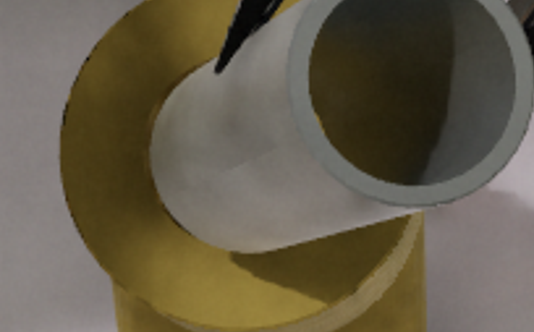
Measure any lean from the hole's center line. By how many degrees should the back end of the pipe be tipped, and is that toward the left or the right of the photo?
13.6°, toward the left.
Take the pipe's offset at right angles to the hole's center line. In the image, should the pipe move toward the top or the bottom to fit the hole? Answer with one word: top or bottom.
top
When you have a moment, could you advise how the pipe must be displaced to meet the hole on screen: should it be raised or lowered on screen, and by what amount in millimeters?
Raised, 2 mm
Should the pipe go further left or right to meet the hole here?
left
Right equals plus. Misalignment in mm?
2 mm
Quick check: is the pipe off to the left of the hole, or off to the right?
It's off to the right.
